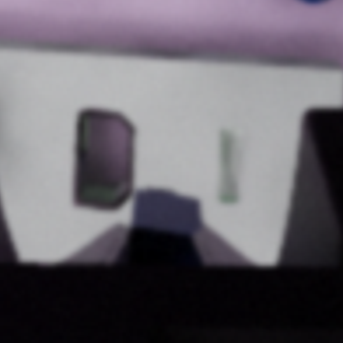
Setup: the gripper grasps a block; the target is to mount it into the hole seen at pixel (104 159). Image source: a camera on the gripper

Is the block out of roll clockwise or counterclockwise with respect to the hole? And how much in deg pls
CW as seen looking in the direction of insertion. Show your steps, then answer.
Across its leading end, its midline runs from [140, 231] to [181, 237]
Matched to the hole, that would run from [140, 232] to [181, 235]
So it's rolled about 5° clockwise
Answer: clockwise, 5°
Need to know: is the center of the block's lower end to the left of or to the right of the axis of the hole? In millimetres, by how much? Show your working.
Leading end at [160, 234], hole at [104, 159]
Gap along the axis ≈ 33.9 mm
Pushed straight in, it lands at [162, 165]
Its miss has a component of 58.4 px right
Scale that way ≈ 4.29 px/mm
Offset = 58.4 / 4.29 = 13.6 mm
Answer: right, 13.6 mm
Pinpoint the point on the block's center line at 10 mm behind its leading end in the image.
[160, 256]
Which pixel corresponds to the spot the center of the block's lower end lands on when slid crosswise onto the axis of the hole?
[90, 227]
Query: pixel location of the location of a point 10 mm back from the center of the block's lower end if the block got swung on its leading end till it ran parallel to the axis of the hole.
[160, 260]
